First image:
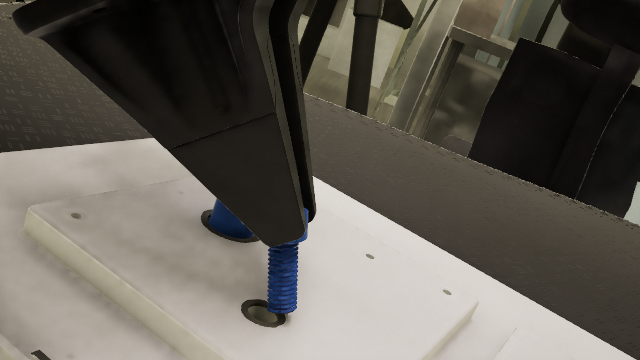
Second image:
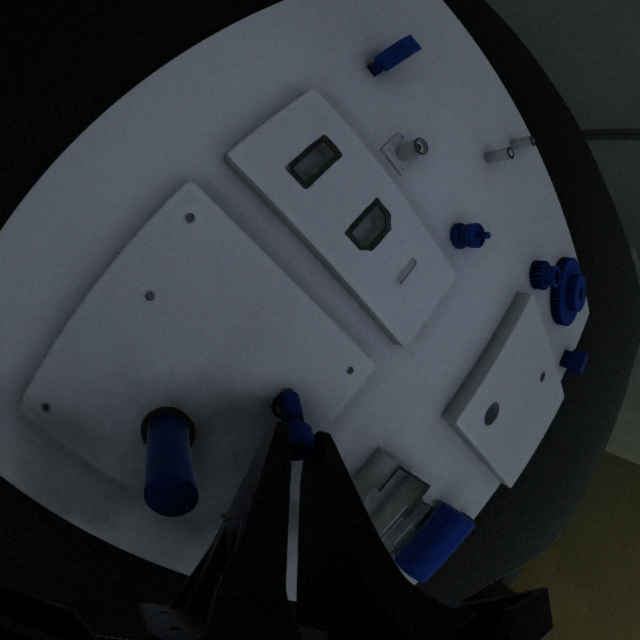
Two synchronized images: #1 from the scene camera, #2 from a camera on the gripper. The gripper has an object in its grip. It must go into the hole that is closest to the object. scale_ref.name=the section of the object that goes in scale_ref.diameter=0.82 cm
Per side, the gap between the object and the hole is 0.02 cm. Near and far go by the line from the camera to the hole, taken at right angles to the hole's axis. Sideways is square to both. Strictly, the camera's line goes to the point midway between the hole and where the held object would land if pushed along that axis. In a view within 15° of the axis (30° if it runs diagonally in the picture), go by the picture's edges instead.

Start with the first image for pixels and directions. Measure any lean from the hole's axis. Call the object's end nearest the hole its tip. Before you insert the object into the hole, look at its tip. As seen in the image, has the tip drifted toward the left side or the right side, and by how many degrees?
The right side, 19 degrees

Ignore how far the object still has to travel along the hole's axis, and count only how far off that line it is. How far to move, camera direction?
1 mm toward the camera.

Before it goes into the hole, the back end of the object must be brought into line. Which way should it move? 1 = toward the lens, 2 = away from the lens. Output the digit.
1

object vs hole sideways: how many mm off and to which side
4 mm, right

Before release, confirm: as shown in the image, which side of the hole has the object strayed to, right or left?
Right
